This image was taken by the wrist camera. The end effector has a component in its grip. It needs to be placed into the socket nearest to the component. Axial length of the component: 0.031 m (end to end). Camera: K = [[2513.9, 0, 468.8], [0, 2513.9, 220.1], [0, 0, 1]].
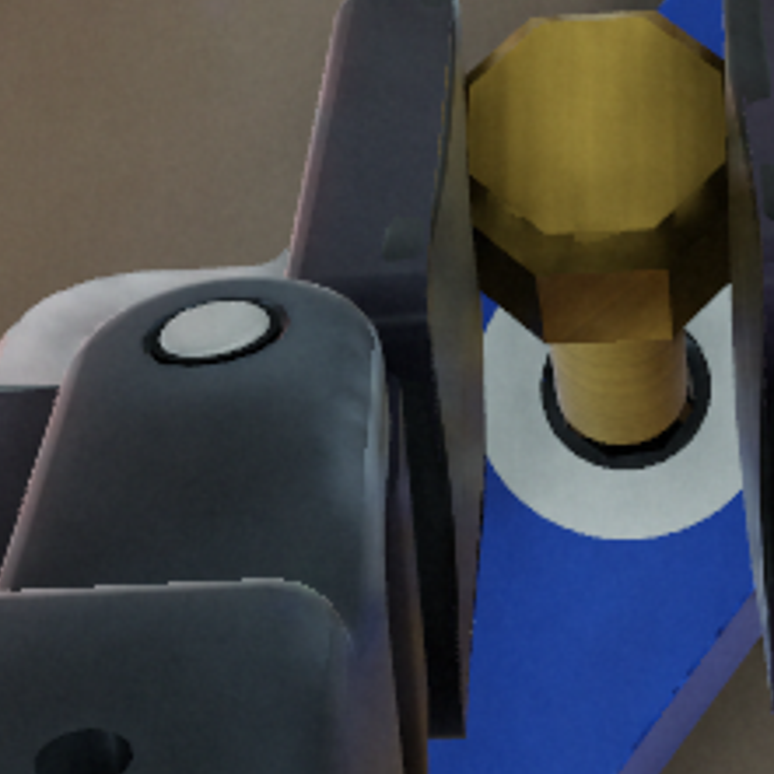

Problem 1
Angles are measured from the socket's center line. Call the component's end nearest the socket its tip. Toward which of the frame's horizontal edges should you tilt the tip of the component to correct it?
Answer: Toward the top edge
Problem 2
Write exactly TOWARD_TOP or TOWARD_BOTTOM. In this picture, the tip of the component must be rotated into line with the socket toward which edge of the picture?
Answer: TOWARD_TOP
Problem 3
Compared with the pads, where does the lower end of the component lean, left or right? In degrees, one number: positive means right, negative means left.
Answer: 1
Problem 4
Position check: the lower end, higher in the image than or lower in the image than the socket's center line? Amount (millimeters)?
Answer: lower, 5 mm
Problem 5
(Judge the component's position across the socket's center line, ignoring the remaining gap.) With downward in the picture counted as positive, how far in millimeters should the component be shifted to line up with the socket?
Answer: -5 mm
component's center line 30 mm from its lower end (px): x=596, y=131
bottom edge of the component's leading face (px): x=623, y=455
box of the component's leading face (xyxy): [562, 347, 684, 455]
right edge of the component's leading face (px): x=684, y=399
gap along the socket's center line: 15 mm
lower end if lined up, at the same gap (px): x=614, y=321
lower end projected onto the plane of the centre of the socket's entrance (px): x=633, y=460
